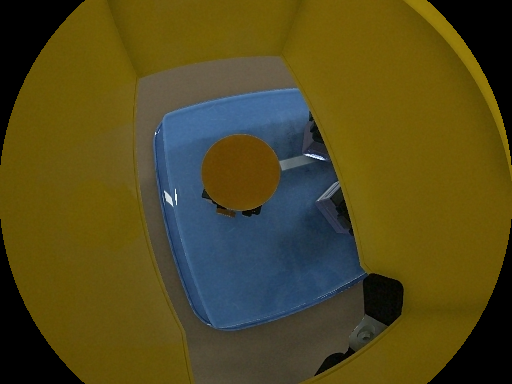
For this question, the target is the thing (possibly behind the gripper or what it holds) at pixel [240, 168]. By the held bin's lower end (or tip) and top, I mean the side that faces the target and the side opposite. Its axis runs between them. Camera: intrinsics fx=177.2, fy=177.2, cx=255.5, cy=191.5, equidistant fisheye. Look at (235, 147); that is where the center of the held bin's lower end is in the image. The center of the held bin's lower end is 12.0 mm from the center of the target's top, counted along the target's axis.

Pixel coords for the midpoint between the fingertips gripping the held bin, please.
(391, 272)

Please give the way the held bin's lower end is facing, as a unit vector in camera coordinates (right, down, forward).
[-0.17, 0.18, 0.97]

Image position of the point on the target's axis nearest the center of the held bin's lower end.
(241, 159)

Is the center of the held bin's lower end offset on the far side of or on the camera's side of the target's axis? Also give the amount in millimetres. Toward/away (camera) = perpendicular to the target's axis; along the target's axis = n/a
far side, 5.5 mm

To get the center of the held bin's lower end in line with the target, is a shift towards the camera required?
yes

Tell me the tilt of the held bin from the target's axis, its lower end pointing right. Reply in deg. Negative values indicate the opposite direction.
-4

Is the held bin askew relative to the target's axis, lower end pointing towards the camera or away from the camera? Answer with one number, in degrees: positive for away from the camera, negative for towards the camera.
-1

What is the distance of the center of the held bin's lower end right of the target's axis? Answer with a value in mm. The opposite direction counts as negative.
-2.7
